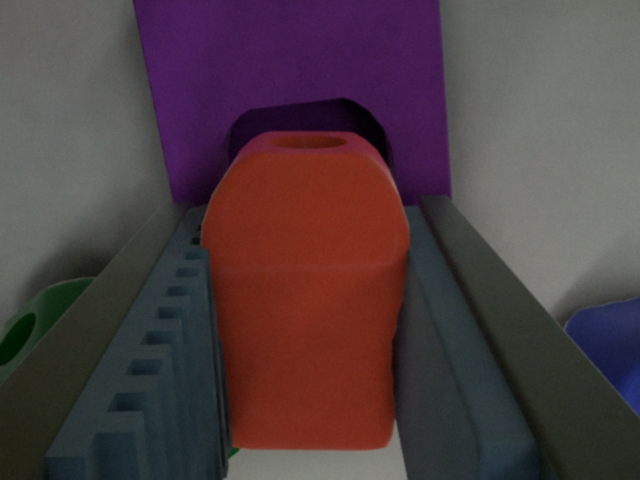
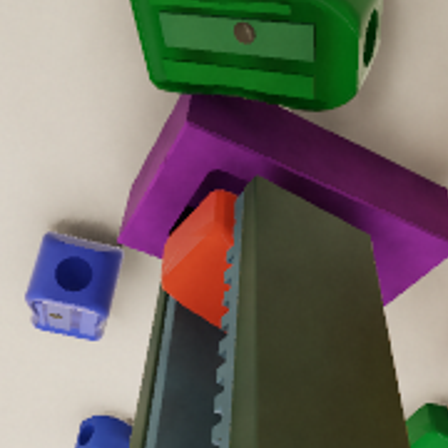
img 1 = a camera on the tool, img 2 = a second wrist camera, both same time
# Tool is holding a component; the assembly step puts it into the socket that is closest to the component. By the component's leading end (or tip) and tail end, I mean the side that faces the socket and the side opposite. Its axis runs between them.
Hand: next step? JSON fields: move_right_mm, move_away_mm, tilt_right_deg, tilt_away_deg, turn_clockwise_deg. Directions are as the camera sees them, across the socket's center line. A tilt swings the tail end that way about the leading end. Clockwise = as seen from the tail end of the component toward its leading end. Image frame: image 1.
{"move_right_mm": 0.7, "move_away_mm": -1.6, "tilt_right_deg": 1, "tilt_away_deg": 2, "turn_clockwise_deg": -7}
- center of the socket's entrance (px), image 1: (316, 250)
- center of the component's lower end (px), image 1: (309, 277)
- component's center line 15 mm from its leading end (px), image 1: (305, 331)
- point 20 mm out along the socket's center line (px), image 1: (315, 321)
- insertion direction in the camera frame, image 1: [0.00, -0.33, 0.94]
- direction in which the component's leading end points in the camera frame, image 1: [0.01, -0.30, 0.95]
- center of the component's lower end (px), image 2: (268, 254)
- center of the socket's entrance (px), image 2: (272, 239)
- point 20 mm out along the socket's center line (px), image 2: (271, 326)
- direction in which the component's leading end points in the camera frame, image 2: [0.03, -0.76, 0.65]
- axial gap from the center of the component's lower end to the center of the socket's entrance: 5.2 mm
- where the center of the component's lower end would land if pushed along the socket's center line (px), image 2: (269, 233)
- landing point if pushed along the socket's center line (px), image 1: (309, 261)

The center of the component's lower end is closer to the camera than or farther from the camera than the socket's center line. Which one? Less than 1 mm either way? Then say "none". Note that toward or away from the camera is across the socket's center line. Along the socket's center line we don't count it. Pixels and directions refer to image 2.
closer

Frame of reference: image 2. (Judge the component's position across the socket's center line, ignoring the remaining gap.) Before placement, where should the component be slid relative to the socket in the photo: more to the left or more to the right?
It should be slid more to the right.

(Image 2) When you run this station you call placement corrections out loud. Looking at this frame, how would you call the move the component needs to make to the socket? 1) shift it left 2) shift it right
2
